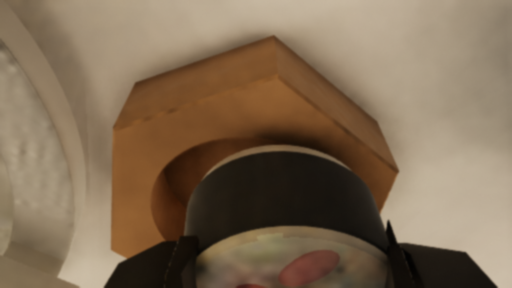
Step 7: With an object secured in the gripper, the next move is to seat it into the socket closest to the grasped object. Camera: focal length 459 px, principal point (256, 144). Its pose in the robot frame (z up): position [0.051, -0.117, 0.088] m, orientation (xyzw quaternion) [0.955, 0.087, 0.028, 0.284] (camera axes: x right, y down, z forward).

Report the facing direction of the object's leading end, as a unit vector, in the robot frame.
[-0.02, 0.06, -1.00]
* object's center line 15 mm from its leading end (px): (283, 268)
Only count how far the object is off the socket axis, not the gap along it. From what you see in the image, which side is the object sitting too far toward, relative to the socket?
The right
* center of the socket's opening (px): (246, 214)
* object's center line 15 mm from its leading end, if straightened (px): (282, 264)
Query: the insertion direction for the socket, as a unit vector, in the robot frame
[0.00, 0.00, -1.00]
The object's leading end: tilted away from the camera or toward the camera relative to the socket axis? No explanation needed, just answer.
toward
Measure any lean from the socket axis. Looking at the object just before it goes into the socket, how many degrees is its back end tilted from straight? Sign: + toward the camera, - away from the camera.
-4°
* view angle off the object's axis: 45 degrees
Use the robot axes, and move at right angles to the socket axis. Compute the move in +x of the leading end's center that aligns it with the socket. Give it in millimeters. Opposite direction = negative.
-5.4
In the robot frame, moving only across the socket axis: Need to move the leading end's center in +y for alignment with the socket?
no
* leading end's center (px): (278, 204)
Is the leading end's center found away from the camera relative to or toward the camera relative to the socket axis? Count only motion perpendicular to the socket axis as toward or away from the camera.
toward
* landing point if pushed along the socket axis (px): (278, 198)
